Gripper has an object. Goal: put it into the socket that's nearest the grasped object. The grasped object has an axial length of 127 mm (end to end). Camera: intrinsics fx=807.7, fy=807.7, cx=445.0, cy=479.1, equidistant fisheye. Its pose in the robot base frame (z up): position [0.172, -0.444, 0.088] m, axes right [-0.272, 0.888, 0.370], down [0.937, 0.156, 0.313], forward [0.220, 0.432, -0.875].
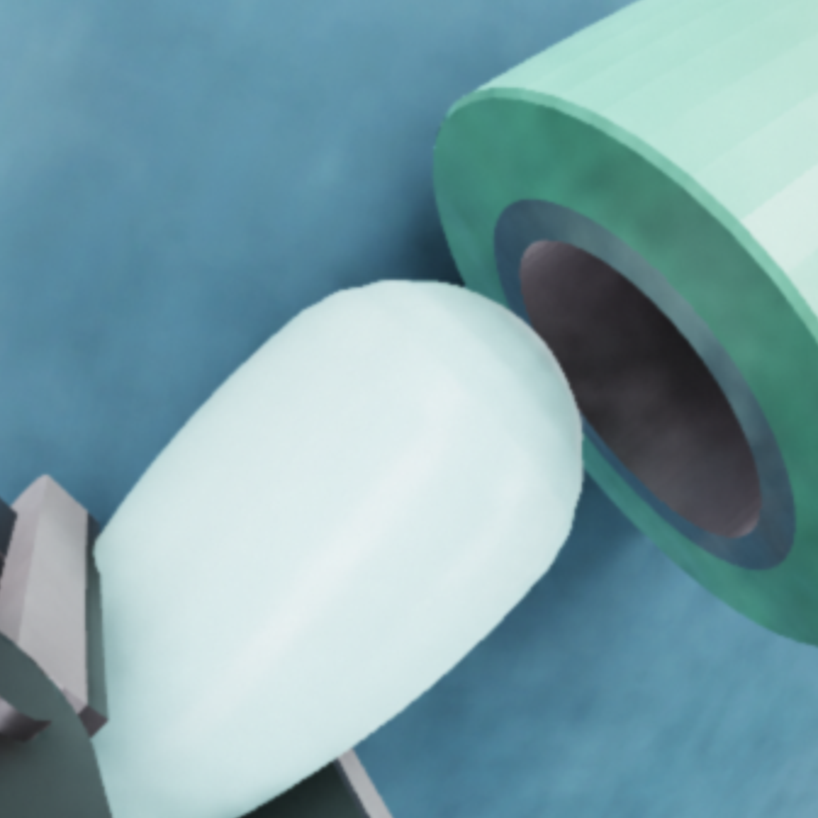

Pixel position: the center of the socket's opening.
(633, 396)
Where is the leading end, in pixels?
(531, 337)
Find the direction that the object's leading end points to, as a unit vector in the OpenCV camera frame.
[0.71, -0.70, 0.09]
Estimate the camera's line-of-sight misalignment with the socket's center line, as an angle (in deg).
69
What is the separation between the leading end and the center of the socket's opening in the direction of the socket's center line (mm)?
4.4
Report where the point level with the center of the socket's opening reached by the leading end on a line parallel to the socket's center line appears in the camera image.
(568, 310)
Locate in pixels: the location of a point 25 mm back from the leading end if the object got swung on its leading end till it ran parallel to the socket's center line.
(310, 504)
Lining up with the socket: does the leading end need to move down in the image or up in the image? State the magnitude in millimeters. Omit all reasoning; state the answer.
10.0 mm down
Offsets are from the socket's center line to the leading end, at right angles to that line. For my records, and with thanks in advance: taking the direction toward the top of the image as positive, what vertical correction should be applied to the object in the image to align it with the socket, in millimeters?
-10.0 mm
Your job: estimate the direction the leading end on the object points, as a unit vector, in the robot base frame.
[-0.83, 0.56, -0.04]
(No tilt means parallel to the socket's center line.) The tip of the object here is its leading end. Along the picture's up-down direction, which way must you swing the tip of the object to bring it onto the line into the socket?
Downward
